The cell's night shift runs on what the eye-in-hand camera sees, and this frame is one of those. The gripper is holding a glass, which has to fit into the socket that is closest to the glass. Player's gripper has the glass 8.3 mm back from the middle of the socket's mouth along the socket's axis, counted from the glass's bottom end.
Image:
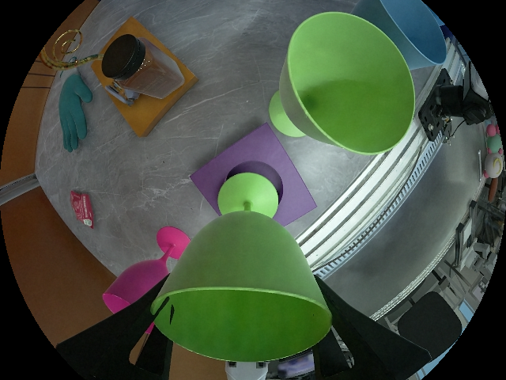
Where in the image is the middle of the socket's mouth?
[253, 190]
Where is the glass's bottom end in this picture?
[247, 202]
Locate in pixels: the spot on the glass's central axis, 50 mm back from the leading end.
[246, 221]
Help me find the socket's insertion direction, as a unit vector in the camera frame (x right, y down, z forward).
[0.01, -0.31, 0.95]
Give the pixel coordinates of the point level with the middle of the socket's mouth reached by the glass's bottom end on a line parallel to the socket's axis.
[248, 199]
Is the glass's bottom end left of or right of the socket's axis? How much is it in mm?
Left, 6 mm
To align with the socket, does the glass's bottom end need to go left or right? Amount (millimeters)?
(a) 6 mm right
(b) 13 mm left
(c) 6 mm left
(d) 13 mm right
a
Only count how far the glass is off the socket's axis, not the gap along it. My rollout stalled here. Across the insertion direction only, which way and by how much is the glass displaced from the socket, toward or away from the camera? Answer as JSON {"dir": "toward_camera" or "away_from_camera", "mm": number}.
{"dir": "away_from_camera", "mm": 12}
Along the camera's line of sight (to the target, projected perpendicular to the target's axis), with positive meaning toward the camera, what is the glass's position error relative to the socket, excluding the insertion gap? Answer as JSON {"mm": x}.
{"mm": -12}
